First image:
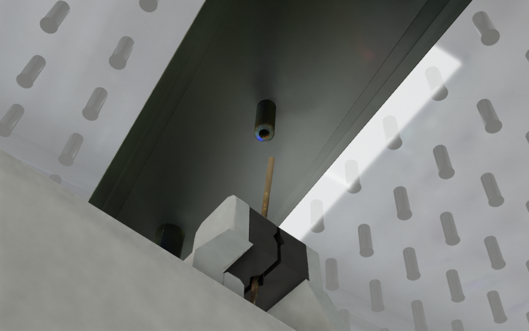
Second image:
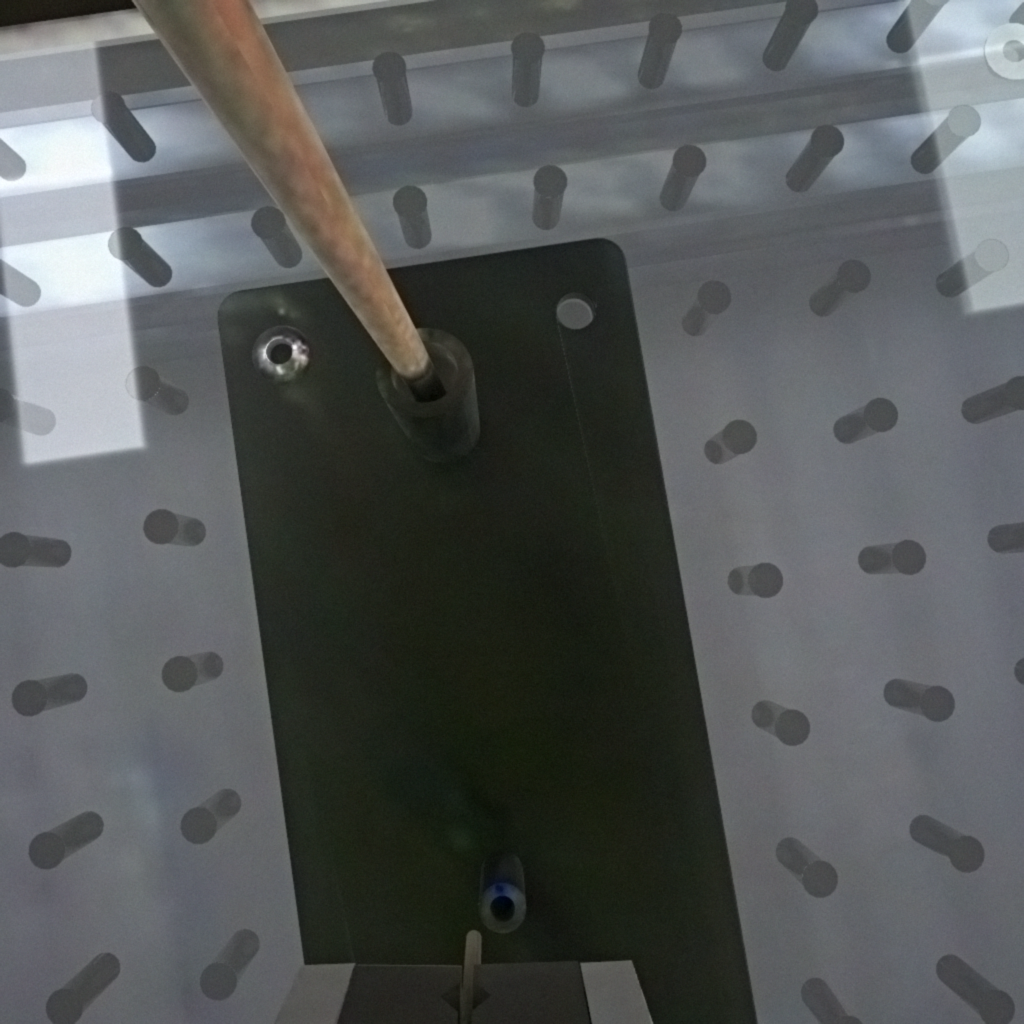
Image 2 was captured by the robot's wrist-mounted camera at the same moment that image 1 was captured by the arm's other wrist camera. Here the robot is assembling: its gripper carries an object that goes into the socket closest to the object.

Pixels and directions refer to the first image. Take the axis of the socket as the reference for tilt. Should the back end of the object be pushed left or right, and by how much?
Right, 2°
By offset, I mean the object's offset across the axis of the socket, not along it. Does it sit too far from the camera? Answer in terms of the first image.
Yes.
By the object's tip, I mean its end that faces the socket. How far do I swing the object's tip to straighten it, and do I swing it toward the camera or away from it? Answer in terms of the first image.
2°, away from the camera
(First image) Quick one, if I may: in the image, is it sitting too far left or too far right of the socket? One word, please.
right
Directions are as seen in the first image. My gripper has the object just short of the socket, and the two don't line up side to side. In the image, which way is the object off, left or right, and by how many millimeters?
Right, 3.0 mm
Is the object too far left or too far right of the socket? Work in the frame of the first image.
right
